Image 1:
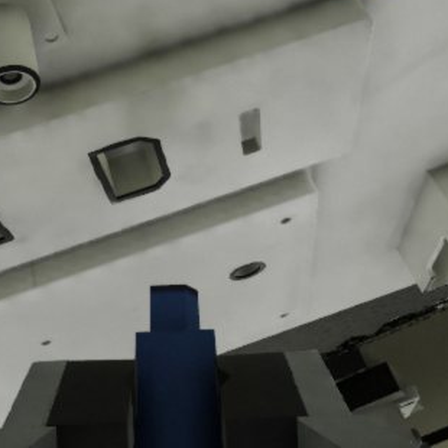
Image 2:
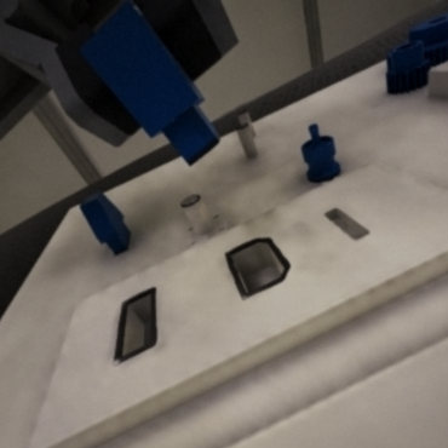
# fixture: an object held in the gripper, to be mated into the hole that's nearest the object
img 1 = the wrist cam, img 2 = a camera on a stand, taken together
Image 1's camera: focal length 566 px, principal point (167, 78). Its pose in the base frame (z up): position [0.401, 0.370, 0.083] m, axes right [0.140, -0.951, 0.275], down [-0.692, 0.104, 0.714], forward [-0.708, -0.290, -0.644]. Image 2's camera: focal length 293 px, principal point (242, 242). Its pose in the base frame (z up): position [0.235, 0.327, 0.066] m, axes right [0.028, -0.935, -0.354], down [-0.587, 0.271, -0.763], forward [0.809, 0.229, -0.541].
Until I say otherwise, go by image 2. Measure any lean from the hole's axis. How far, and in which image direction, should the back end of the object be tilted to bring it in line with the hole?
14° to the right
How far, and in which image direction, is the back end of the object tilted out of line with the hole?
14° to the left
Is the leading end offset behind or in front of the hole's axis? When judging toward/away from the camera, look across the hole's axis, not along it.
behind
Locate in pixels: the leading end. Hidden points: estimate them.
(206, 149)
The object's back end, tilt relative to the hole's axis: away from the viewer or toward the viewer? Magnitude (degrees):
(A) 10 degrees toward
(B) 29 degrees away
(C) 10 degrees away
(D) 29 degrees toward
C
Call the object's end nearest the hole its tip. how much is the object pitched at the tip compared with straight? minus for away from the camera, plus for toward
+10°
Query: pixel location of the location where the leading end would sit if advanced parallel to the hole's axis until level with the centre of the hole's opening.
(253, 253)
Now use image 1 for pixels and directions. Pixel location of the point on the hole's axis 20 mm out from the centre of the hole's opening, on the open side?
(157, 253)
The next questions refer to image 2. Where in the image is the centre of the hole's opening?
(256, 262)
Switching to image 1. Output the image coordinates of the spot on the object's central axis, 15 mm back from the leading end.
(178, 402)
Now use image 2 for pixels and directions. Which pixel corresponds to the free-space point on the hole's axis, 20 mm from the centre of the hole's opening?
(229, 203)
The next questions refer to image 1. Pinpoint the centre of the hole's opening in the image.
(133, 170)
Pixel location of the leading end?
(175, 309)
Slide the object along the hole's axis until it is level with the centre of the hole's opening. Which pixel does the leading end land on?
(131, 158)
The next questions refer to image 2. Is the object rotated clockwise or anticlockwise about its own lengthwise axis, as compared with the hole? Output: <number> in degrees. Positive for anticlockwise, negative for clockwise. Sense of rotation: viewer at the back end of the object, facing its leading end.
-8
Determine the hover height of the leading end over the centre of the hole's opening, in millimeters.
32.8 mm
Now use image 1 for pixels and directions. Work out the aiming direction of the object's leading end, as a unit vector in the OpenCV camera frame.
[-0.02, -0.64, 0.77]
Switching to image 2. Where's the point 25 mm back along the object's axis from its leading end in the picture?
(128, 46)
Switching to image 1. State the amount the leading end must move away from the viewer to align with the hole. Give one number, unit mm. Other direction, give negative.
+4.5
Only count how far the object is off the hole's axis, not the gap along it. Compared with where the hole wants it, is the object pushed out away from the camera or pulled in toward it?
Pulled in
